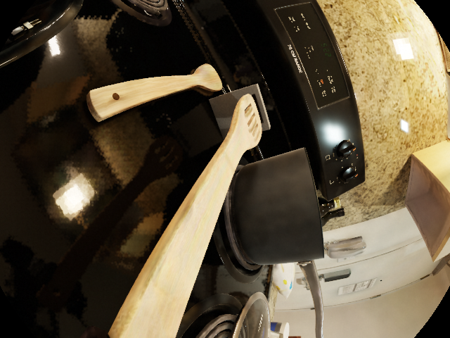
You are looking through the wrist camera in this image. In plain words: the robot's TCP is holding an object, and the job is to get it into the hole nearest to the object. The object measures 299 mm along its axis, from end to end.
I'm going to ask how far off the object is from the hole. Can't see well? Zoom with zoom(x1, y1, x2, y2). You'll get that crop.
zoom(190, 70, 300, 180)
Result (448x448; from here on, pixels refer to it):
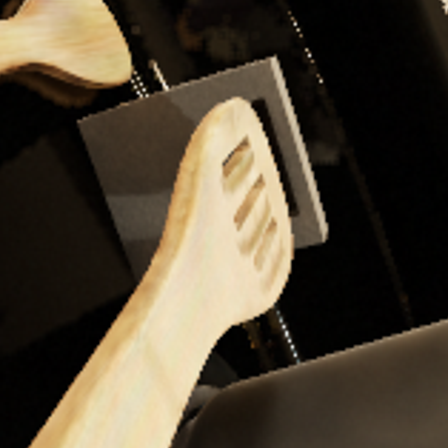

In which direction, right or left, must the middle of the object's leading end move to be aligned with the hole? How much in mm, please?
1 mm left
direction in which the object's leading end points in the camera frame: [0.28, -0.55, 0.78]
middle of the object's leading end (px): [267, 163]
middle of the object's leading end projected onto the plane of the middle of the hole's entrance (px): [273, 154]

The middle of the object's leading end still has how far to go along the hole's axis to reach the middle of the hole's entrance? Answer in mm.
Can't tell exactly when looking along the axis: roughly 2 to 30 mm. A look from the side would settle it.
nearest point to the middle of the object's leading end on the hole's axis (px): [264, 170]

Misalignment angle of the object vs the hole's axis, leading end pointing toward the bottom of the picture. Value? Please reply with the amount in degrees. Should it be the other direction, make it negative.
-4.4

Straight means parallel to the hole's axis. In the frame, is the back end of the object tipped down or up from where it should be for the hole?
down
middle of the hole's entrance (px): [270, 160]
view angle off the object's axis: 16.7°

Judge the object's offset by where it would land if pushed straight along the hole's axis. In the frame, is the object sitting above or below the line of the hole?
Above
